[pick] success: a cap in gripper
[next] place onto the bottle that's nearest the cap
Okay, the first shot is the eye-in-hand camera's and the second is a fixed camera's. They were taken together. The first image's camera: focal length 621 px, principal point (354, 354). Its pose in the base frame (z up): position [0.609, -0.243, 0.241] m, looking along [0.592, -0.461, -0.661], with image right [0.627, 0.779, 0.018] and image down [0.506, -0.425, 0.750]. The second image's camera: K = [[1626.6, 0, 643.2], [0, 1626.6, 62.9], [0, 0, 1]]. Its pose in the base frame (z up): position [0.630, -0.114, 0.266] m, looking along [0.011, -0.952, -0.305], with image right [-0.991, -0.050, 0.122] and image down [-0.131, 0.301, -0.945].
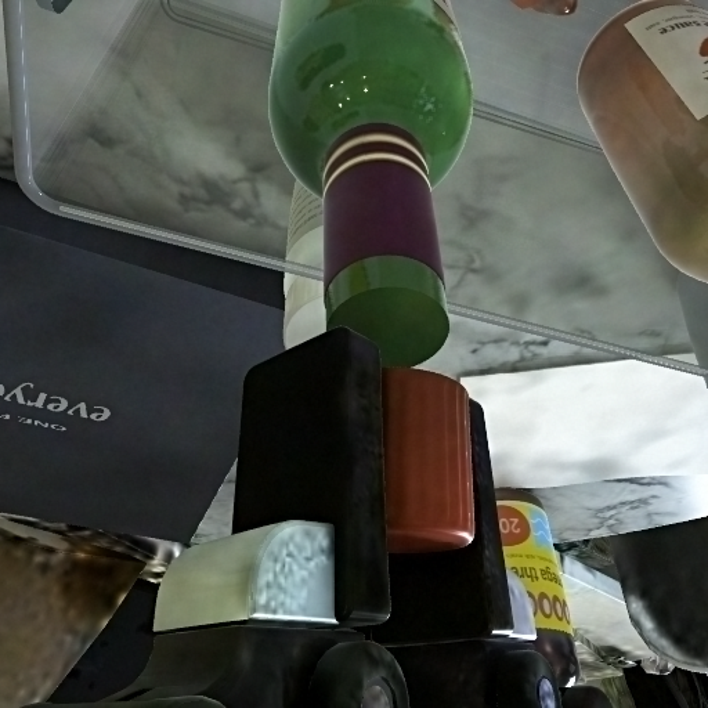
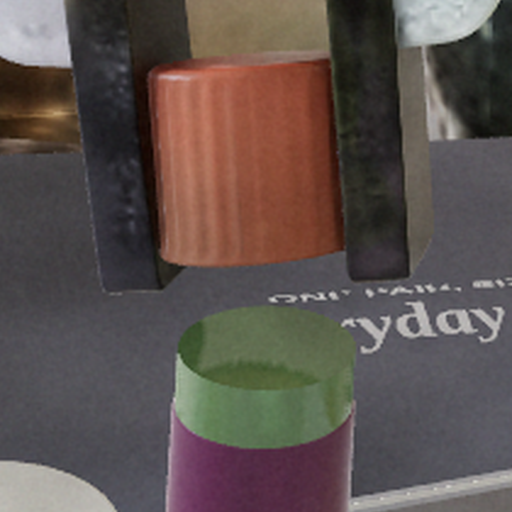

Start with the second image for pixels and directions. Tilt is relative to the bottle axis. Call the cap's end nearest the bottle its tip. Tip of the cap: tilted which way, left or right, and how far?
7° to the right
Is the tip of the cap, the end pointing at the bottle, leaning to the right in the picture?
Yes
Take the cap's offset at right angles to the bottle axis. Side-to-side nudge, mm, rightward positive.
0.8 mm
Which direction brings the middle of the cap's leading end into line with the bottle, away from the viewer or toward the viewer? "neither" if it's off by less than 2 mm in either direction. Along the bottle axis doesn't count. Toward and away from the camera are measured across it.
neither
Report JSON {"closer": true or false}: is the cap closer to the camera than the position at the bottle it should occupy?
{"closer": false}
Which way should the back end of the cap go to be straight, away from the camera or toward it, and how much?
Toward the camera, 15 degrees.
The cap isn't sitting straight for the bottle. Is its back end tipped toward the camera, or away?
Away
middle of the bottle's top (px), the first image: (387, 332)
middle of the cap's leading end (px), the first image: (390, 397)
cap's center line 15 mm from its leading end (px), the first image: (389, 493)
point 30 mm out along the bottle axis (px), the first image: (399, 495)
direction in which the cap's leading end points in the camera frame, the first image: [0.04, -0.90, 0.43]
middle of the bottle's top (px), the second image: (267, 345)
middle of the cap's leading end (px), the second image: (266, 245)
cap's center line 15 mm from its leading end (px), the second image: (257, 118)
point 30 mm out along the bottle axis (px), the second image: (281, 107)
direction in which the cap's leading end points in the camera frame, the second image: [0.05, 1.00, 0.09]
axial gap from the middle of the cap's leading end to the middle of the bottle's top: 12.3 mm
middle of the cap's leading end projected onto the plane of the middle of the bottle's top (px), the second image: (261, 340)
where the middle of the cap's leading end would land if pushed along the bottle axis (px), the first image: (386, 338)
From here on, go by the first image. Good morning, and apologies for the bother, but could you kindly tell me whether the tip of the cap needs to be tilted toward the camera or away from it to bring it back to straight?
Away
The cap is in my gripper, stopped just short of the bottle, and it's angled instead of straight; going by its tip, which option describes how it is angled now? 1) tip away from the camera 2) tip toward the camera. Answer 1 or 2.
2
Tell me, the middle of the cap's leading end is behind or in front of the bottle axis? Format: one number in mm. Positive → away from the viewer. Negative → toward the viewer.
1.5
